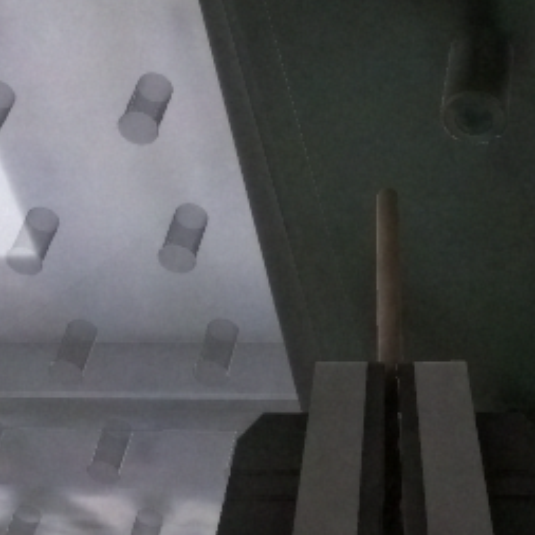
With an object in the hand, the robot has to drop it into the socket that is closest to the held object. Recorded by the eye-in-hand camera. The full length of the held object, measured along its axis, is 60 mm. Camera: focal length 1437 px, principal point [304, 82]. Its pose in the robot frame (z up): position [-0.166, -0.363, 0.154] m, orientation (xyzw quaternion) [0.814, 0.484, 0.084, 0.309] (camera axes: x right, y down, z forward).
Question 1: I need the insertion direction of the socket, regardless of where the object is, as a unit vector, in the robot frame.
[0.00, 0.00, -1.00]
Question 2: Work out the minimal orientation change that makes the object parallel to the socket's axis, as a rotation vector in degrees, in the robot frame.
[6, -4, 0]
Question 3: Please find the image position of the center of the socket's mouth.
[473, 119]
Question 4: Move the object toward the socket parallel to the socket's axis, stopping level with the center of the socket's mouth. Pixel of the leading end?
[397, 138]
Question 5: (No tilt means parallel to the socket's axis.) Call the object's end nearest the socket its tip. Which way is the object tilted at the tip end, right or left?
Left
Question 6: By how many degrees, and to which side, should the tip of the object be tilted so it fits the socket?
7° to the right
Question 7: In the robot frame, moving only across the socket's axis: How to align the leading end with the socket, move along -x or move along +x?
+x
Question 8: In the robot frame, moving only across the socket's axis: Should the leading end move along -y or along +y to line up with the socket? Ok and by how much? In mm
+y, 9.7 mm
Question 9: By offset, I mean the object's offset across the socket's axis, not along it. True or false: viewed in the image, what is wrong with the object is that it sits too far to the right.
False
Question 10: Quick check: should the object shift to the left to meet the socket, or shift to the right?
It should shift to the right.
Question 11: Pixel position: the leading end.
[387, 195]
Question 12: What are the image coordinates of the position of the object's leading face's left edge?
[376, 194]
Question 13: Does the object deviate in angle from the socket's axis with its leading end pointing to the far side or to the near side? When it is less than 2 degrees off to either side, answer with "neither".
neither
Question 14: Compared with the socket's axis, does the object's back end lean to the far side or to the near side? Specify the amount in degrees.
Near side, 1 degree
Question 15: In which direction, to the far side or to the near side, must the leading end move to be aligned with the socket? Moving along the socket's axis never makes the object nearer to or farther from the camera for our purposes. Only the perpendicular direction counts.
Near side
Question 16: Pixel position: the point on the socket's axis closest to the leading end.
[467, 176]
